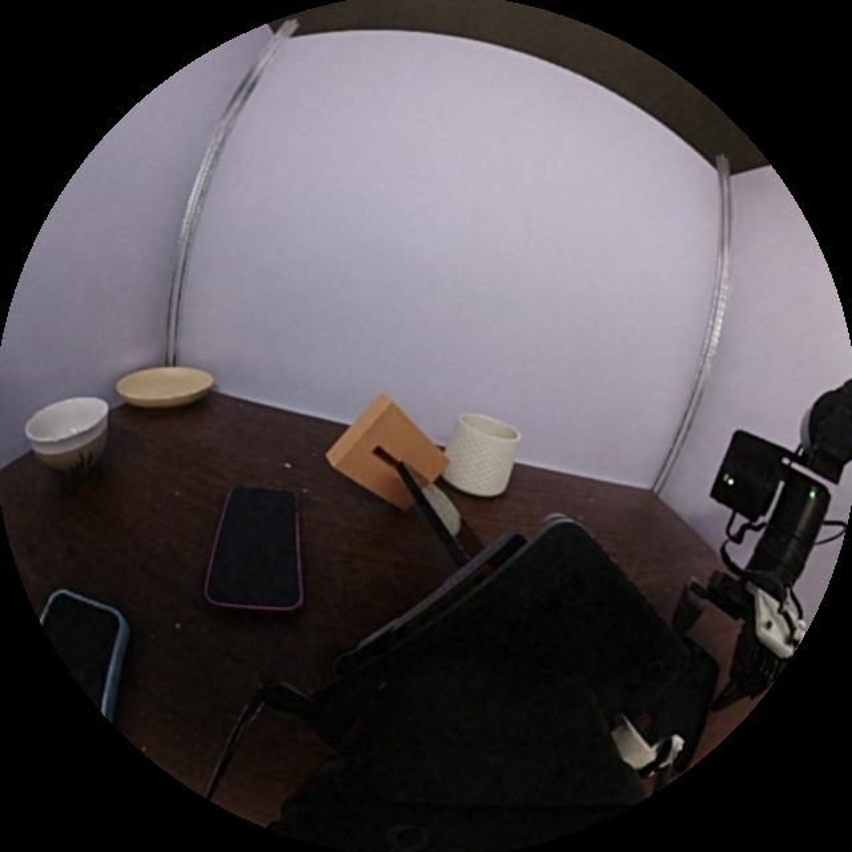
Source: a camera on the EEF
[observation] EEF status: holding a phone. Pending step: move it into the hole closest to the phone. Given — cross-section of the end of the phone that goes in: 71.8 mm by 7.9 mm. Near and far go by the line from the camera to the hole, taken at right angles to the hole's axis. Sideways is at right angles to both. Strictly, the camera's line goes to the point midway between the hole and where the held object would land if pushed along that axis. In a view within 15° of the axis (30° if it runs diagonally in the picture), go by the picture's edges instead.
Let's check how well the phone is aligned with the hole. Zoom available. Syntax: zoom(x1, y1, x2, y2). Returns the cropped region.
zoom(350, 440, 540, 630)
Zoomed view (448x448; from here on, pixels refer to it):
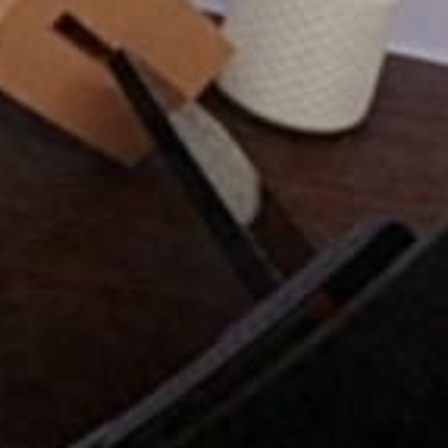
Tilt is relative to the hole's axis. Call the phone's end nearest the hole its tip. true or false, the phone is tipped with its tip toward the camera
false
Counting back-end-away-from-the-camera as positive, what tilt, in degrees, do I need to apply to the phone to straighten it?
6.3 degrees
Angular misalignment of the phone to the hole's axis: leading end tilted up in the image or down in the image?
Up
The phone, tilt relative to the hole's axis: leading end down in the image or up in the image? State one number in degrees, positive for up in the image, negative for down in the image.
8.4
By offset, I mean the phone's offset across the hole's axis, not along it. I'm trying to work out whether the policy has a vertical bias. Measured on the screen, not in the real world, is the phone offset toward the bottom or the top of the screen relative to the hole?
Top
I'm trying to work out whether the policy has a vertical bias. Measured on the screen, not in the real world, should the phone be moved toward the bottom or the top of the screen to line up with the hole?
Bottom
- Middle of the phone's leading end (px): [163, 89]
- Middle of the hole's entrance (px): [112, 62]
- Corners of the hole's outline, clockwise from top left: [65, 9], [165, 90], [151, 106], [49, 28]
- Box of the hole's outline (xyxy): [49, 9, 165, 106]
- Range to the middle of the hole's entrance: 28.7 cm
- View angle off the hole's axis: 45.2 degrees
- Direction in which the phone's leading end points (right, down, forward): [-0.41, -0.44, 0.80]
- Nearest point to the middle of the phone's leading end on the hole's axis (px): [149, 100]
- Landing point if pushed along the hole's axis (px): [125, 52]
